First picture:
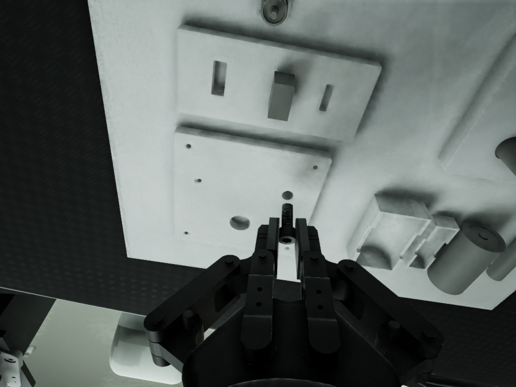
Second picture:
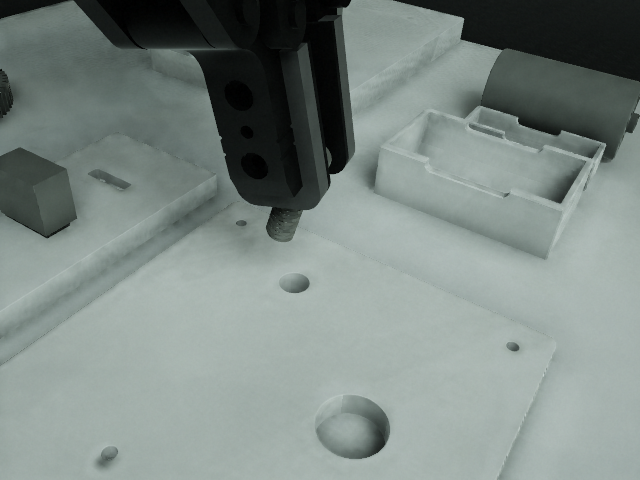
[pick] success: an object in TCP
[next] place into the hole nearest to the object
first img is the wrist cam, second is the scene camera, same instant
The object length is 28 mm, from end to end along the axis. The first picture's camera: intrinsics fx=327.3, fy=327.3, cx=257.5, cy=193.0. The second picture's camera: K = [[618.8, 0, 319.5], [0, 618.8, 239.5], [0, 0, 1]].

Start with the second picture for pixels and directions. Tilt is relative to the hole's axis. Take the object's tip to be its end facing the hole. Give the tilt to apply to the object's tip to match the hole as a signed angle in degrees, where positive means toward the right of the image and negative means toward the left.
+13°
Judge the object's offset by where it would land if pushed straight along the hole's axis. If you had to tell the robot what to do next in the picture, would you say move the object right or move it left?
I'd say move it right.
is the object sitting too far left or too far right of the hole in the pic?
too far left
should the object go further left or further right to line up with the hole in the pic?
further right
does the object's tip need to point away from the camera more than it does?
no
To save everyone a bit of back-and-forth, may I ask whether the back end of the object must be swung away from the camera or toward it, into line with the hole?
Away
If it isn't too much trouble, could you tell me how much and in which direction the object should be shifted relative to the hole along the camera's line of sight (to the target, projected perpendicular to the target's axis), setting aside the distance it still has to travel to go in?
1.4 mm toward the camera
